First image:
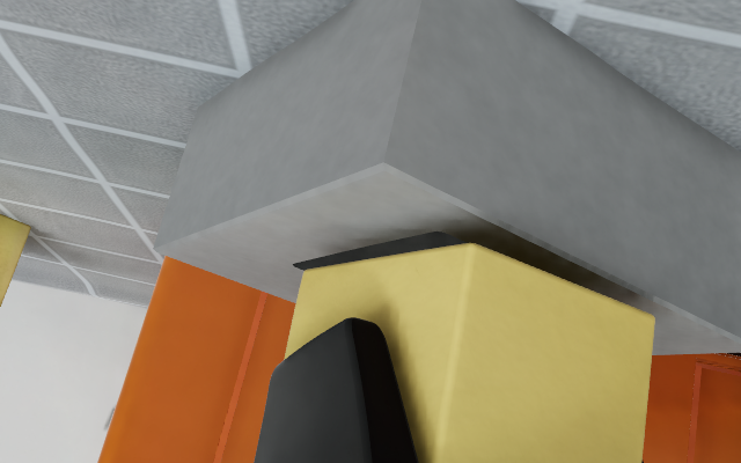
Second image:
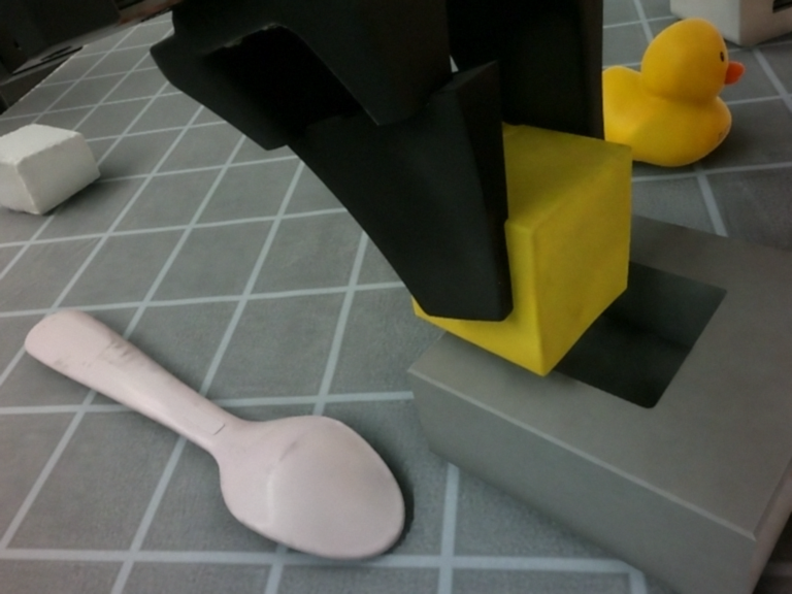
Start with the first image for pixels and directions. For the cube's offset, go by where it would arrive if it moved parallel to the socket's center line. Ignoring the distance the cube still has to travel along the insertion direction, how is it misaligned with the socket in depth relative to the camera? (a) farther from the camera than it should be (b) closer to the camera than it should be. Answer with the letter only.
b
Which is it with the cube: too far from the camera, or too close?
Too close to the camera, 17.9 mm.
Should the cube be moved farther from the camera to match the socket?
Yes
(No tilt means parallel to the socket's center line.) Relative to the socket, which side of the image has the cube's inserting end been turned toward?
Left
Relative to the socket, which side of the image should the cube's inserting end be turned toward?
Right
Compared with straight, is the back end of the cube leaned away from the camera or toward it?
Away from the camera
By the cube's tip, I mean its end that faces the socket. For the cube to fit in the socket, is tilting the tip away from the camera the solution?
Yes
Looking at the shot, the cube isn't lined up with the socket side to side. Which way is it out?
Right
